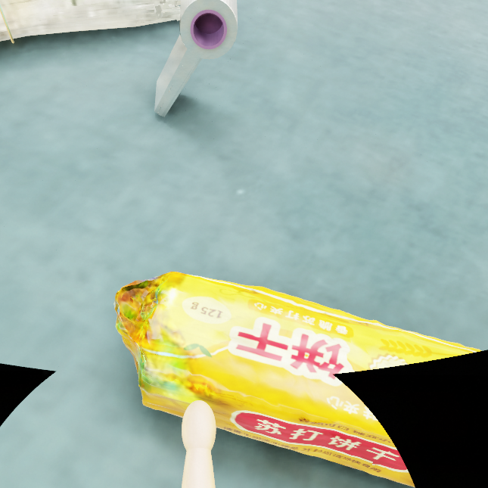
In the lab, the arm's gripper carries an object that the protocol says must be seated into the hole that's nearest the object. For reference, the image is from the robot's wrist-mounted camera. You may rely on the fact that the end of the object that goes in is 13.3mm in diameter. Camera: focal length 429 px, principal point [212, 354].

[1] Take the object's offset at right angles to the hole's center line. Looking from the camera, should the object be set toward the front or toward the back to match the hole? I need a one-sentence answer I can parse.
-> It should be set toward the front.
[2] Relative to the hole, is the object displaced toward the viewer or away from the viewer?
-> Away from the viewer
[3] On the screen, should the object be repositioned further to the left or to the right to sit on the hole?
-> It should be repositioned further to the right.
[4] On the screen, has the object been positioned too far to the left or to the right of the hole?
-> It has been positioned too far to the left.
